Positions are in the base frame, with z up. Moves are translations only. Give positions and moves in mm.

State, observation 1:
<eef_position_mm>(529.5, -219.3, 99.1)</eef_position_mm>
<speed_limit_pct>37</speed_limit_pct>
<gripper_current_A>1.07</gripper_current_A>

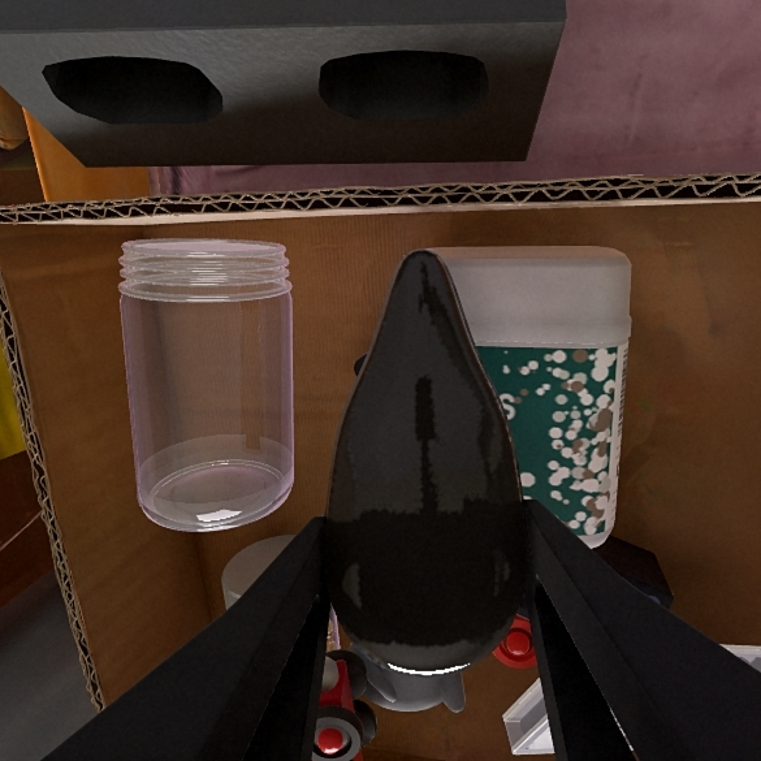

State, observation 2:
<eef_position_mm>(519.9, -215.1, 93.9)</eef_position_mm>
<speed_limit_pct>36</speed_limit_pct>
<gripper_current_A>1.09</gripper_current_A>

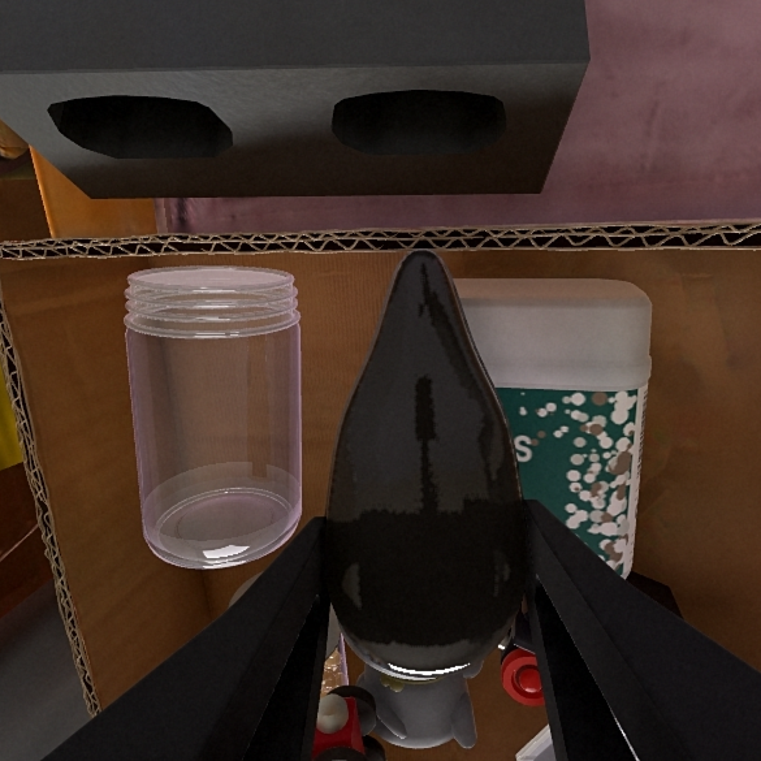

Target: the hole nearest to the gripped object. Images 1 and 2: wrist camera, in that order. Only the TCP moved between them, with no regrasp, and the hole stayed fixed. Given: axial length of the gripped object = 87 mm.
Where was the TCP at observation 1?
(529.5, -219.3, 99.1)
